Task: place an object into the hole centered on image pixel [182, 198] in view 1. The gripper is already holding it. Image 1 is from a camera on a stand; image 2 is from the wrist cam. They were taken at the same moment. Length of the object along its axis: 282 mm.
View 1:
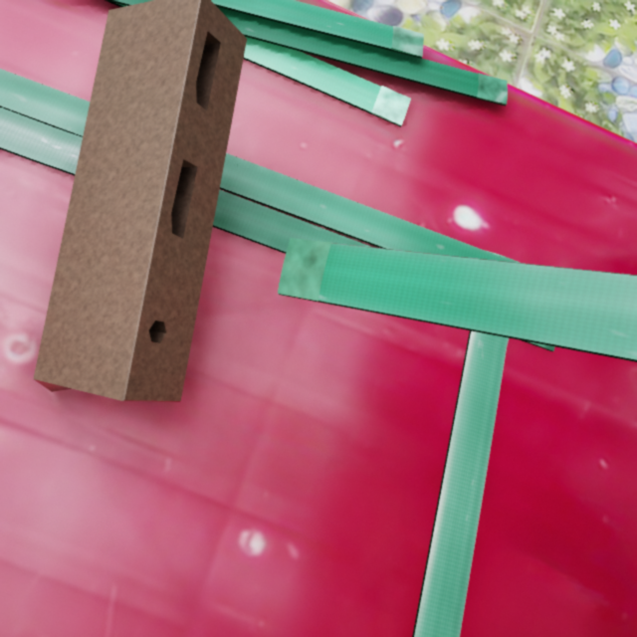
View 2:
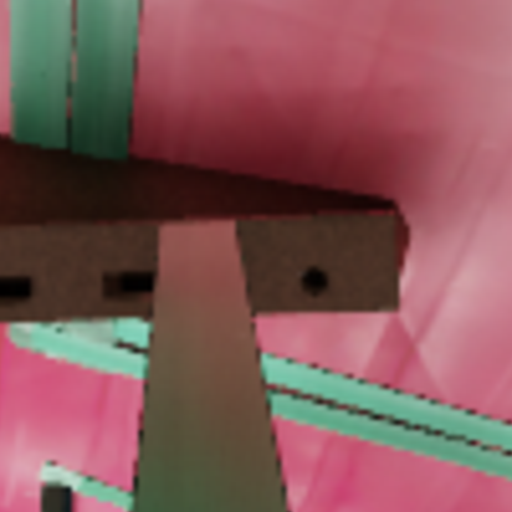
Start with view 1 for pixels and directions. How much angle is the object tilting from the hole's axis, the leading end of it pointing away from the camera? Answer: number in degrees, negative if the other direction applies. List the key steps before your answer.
If it were straight, the object would be seen about 58° from end-on
It's seen about 50° from end-on
Its back end leans 58 - 50 = 8° nearer to the camera, so its leading end points further from the camera
=> 8
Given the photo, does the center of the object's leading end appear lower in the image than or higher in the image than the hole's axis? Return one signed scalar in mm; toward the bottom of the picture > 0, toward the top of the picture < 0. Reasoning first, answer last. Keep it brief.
Leading end at [284, 265], hole at [182, 198]
Gap along the axis ≈ 27.3 mm
Pushed straight in, it lands at [205, 260]
Its miss has a component of 60.3 px toward the bottom of the picture
Scale that way ≈ 3.56 px/mm
Offset = 60.3 / 3.56 = 16.9 mm
=> 16.9
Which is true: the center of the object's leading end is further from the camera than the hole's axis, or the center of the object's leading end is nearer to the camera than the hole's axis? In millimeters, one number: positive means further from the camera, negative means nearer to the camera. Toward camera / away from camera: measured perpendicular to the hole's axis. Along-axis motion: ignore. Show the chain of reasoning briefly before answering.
Leading end at [284, 265], hole at [182, 198]
Gap along the axis ≈ 27.3 mm
Pushed straight in, it lands at [205, 260]
Its miss has a component of 22.8 px further from the camera
Scale that way ≈ 2.35 px/mm
Offset = 22.8 / 2.35 = 9.7 mm
=> 9.7
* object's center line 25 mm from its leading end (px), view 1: [361, 277]
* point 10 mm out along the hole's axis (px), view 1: [211, 199]
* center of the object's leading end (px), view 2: [197, 225]
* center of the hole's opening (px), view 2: [148, 286]
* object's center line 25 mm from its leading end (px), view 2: [198, 245]
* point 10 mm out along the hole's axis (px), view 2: [143, 289]
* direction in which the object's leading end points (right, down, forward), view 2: [0.01, -0.09, 1.00]
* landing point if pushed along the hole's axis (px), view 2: [207, 223]
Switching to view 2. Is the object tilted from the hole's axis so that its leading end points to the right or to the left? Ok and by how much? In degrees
5° left
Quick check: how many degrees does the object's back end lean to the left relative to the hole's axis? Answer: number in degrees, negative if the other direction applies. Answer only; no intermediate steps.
-5
